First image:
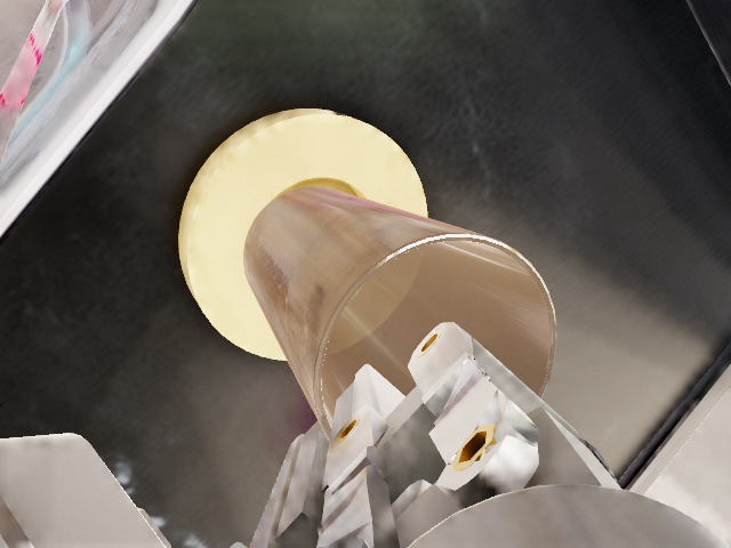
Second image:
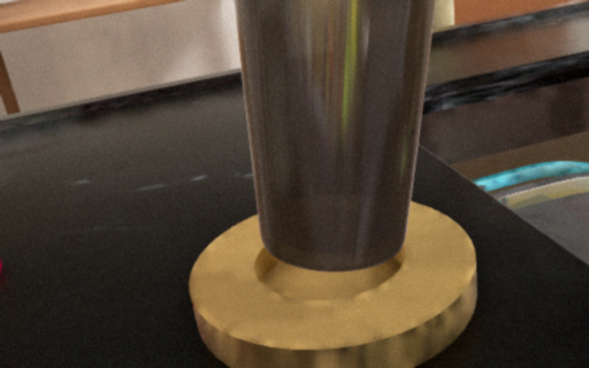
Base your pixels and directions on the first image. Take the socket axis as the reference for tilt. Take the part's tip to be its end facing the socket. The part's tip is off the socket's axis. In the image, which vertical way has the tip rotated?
Down
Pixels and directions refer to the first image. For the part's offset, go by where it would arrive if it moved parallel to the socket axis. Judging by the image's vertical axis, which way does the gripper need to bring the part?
Up
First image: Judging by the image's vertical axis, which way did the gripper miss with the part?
Down
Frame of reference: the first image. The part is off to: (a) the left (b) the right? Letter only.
a
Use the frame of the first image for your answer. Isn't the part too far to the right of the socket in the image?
No
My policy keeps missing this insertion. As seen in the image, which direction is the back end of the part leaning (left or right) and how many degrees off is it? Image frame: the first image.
Left, 4.6 degrees
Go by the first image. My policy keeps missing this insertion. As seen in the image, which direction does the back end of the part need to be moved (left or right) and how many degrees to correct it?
Right, 4.6 degrees
